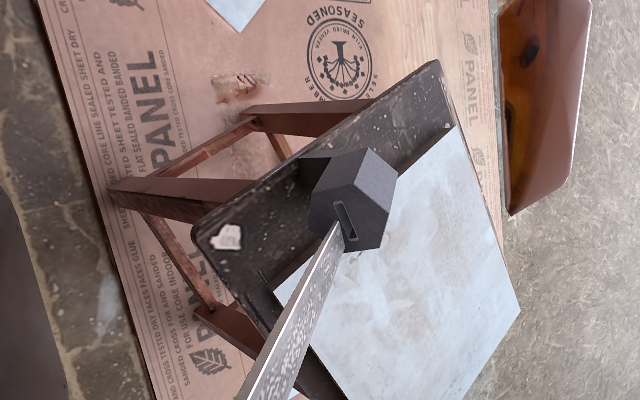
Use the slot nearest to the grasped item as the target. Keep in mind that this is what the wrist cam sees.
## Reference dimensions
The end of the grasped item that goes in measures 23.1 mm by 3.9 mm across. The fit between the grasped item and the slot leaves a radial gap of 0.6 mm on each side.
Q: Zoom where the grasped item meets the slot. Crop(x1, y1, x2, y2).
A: crop(250, 180, 430, 360)
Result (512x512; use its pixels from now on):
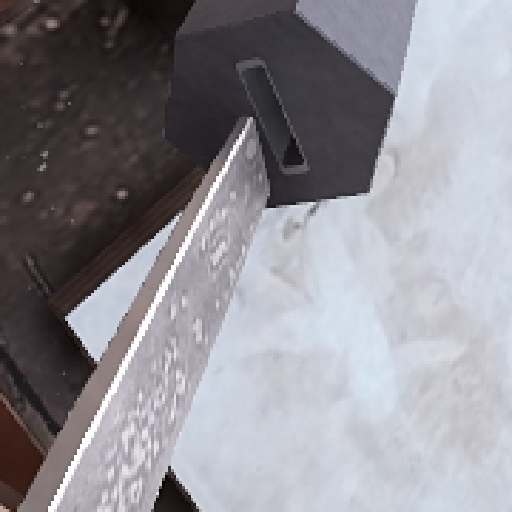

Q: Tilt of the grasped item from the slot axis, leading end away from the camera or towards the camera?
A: towards

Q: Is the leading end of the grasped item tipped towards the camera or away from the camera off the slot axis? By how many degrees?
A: towards, 4°

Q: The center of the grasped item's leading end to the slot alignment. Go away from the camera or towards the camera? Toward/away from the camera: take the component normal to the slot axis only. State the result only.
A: towards

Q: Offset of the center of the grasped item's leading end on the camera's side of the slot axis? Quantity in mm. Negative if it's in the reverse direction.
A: -6.3

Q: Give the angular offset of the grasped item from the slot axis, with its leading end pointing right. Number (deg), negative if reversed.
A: +3

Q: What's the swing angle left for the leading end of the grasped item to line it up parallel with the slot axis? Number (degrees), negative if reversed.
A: +3

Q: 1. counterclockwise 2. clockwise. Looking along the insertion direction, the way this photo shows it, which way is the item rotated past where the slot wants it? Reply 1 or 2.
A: 2
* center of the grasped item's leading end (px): [255, 154]
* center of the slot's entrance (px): [273, 118]
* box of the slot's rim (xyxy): [239, 65, 305, 167]
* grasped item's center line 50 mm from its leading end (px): [166, 348]
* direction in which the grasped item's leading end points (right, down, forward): [0.33, -0.56, 0.76]
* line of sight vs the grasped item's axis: 44°
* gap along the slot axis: 5.2 mm
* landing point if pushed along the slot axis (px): [261, 139]
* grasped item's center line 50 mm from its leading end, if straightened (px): [184, 340]
